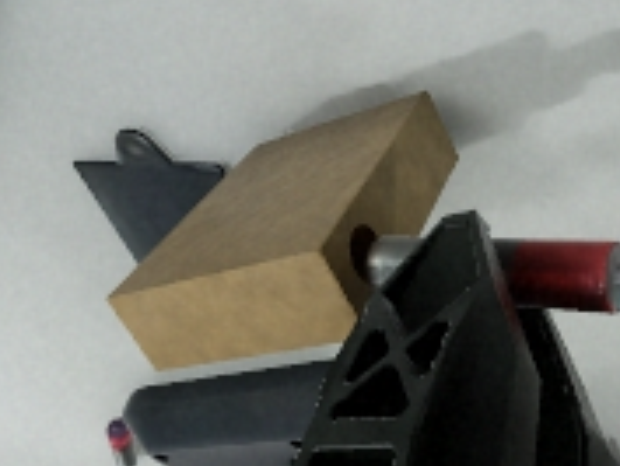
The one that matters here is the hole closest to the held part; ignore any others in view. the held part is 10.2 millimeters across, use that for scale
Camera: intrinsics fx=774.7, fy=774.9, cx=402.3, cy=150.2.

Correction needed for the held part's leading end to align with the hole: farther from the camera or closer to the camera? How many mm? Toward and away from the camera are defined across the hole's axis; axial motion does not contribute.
2.8 mm farther
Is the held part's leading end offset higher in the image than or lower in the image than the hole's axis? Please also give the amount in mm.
2.6 mm lower
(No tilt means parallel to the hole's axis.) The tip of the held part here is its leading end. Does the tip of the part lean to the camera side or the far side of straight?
It leans to the far side, by 9.5°.
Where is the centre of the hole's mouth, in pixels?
(367, 254)
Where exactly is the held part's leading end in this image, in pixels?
(381, 266)
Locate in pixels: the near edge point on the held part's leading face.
(361, 269)
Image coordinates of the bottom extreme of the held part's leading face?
(382, 295)
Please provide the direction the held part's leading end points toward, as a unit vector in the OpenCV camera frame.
[-0.79, 0.06, 0.61]
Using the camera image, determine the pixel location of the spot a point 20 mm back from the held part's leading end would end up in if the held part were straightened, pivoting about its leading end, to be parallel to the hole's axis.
(485, 244)
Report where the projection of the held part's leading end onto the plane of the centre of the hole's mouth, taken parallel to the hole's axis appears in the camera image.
(361, 270)
